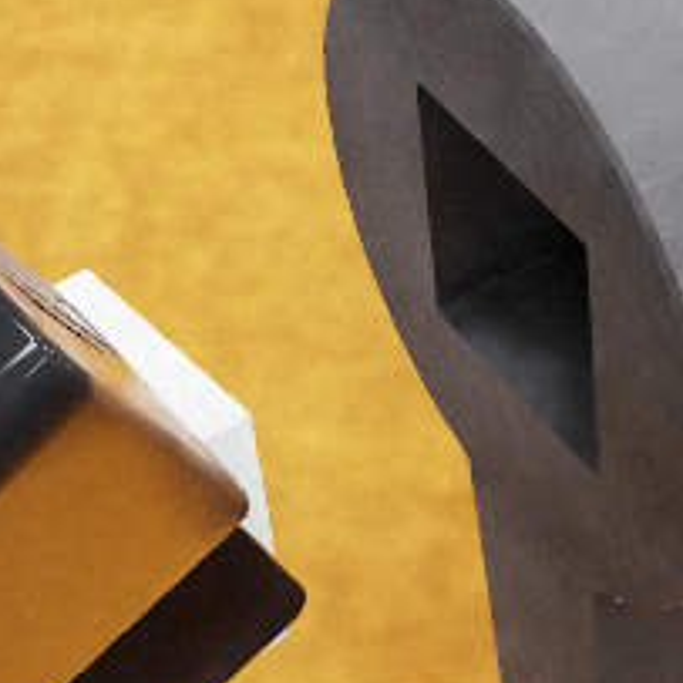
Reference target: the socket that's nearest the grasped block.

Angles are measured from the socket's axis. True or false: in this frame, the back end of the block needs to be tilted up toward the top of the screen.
True
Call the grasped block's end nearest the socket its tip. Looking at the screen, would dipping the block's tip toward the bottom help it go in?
Yes
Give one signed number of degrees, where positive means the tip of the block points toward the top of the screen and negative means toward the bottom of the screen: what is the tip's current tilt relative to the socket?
3
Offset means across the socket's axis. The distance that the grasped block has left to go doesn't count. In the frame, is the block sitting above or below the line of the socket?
Below
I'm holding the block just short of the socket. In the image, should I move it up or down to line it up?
up
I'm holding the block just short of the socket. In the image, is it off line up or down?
down
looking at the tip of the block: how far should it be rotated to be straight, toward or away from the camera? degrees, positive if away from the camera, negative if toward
-3°
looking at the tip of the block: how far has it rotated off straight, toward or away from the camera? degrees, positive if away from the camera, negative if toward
+3°
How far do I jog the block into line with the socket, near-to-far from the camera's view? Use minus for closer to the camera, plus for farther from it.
-11 mm
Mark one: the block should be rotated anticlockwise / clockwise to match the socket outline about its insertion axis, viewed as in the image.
clockwise
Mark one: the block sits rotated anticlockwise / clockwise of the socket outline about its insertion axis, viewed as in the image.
anticlockwise
